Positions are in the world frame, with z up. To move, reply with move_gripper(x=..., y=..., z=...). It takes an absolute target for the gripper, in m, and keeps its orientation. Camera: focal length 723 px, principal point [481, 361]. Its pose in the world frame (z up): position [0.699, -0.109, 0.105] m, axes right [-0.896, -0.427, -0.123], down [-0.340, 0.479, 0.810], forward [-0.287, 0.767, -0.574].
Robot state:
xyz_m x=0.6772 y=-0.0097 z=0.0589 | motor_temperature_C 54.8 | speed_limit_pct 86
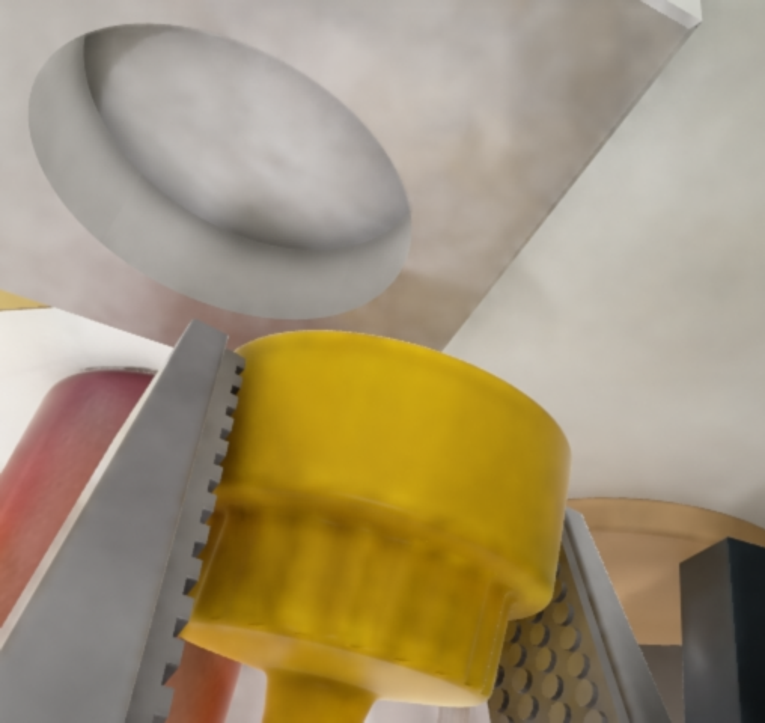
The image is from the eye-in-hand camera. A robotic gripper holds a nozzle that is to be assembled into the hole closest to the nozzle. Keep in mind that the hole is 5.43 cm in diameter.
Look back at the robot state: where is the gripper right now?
x=0.6772 y=-0.0097 z=0.0589
